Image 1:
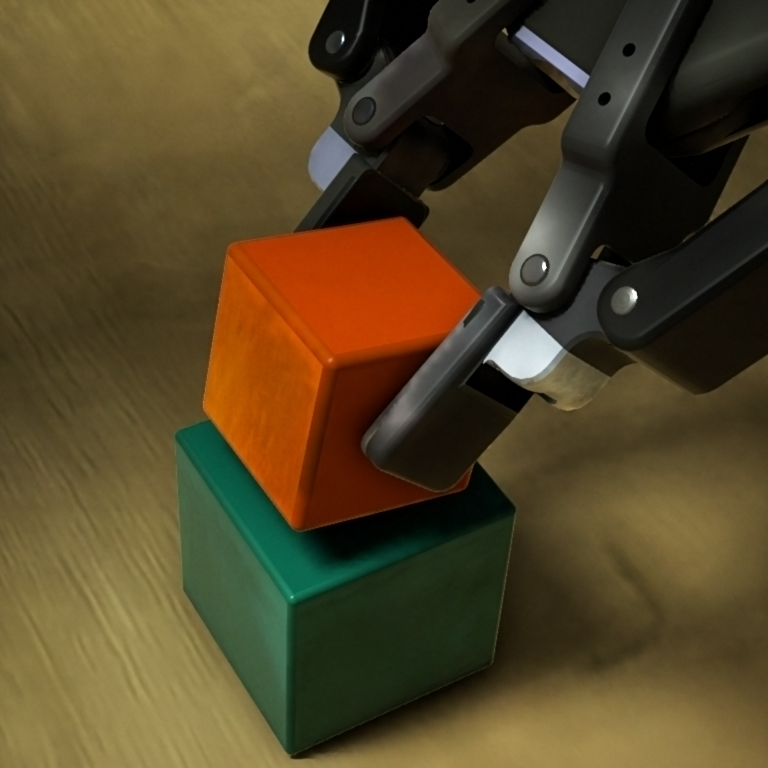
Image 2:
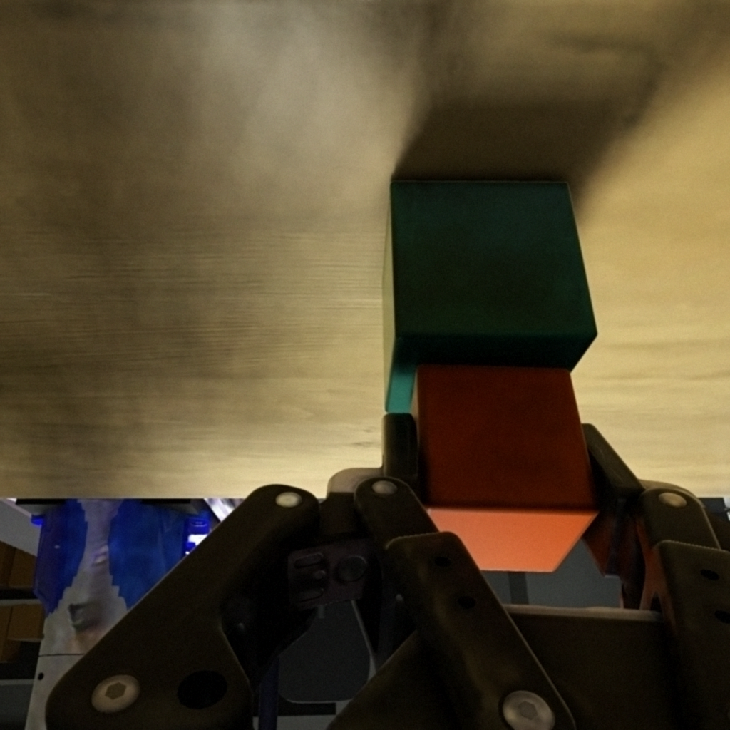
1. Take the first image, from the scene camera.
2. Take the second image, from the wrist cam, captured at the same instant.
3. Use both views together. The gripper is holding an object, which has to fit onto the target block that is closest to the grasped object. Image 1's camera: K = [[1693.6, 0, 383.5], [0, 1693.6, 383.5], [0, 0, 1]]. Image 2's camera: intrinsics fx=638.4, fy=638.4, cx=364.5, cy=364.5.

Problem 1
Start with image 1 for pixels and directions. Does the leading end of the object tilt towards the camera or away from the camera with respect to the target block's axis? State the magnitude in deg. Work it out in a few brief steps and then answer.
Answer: Leading end at (333, 451)
30 mm back along its center line: (360, 325)
If it were straight, that would be at (338, 336)
The difference has a component of 14.2 px away from the camera
At about 3.66 px/mm, that's 14.2 / 3.66 = 3.9 mm
Its rear end leans asin(3.9 / 30) = 7° that way, so its leading end points towards the camera
Answer: towards, 7°
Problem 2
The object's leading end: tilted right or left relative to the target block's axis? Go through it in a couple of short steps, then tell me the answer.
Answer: Leading end at (333, 451)
30 mm back along its center line: (360, 325)
If it were straight, that would be at (338, 336)
The difference has a component of 21.9 px right
At about 5.48 px/mm, that's 21.9 / 5.48 = 4.0 mm
Its rear end leans asin(4.0 / 30) = 8° that way, so its leading end points left
Answer: left
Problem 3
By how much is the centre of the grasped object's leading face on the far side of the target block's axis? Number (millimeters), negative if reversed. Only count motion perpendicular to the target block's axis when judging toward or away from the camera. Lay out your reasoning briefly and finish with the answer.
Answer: Image 1: leading end at (333, 451), target block at (343, 467)
Image 2: leading end at (481, 405), target block at (479, 380)
Let g be the gap along the axis, d the offset away from image 1's camera, and s the offset to the right in image 1
s ≈ -2.1 mm
In image 1 it looks 3.0 mm out along the axis: 0.69 g + 0.72 d = 3.0
In image 2 it looks 6.9 mm out along the axis: 0.91 g - 0.29 d - 0.3 s = 6.9
Solving: g = 6.3 mm, d = -1.9 mm
Answer: -1.9
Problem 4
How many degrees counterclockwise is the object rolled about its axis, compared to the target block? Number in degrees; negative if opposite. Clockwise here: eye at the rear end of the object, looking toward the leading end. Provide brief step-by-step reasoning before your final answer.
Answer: Across its leading end, its midline runs from (244, 472) to (416, 432)
Matched to the target block, that would run from (244, 472) to (416, 432)
So it's rolled about 0°
Answer: 0
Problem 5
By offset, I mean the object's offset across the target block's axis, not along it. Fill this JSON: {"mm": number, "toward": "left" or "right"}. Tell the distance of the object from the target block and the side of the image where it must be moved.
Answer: {"mm": 2.1, "toward": "right"}
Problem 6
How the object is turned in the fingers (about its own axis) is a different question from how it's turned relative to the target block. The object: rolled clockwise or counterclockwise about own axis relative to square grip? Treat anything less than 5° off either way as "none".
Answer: none
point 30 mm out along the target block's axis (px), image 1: (349, 355)
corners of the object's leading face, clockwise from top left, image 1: (198, 410), (367, 375), (469, 493), (294, 538)
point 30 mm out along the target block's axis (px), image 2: (490, 485)
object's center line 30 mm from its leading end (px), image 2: (491, 505)
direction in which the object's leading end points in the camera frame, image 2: [0.02, -0.80, 0.60]
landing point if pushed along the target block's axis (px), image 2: (479, 384)
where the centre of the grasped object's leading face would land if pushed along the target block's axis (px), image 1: (332, 474)
